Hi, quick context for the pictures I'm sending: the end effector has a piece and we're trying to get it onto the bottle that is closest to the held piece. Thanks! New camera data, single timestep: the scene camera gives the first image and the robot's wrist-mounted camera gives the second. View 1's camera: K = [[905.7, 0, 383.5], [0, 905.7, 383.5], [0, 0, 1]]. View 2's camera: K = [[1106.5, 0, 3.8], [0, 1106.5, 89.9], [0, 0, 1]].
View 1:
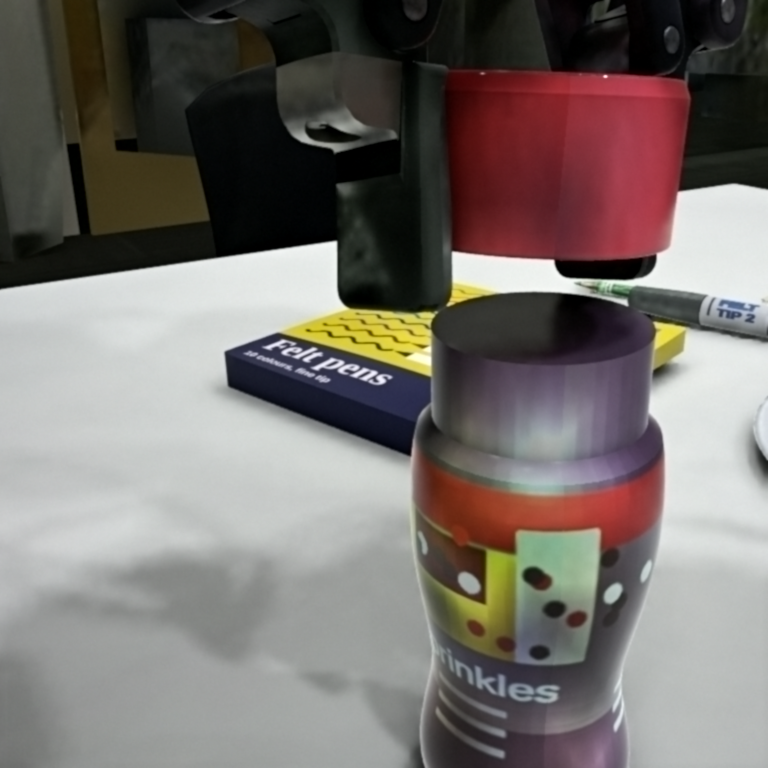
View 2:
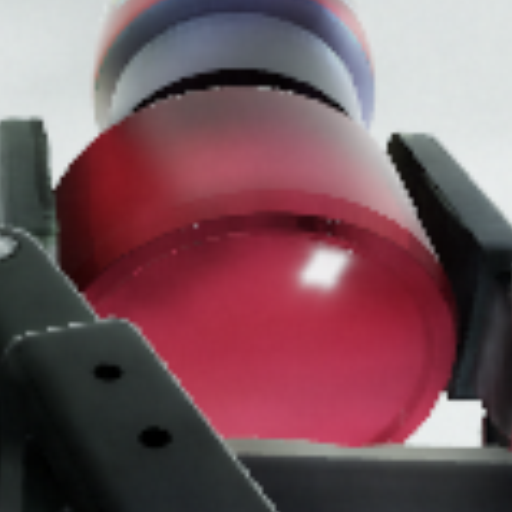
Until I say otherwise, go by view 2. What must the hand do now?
Tilt the piece's back end 5.6 degrees to the left, pivoting on its leading end. Shift the piece 3 mm to the right and 3 mm away from the viewer. Then push it straight on.
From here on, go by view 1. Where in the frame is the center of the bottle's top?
[541, 323]
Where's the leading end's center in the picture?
[525, 236]
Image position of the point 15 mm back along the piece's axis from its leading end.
[532, 150]
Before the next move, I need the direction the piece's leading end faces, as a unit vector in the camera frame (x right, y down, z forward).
[-0.03, 0.95, 0.30]
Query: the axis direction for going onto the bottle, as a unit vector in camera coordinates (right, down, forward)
[0.02, 0.93, 0.38]
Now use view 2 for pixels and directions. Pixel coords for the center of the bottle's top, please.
[235, 183]
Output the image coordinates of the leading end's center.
[219, 237]
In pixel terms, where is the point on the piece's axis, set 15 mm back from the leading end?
[234, 307]
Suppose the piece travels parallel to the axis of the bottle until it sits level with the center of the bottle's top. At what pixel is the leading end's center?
[216, 171]
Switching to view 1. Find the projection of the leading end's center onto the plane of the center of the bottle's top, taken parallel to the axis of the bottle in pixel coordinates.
[522, 324]
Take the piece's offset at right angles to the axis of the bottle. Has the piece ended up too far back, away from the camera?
No
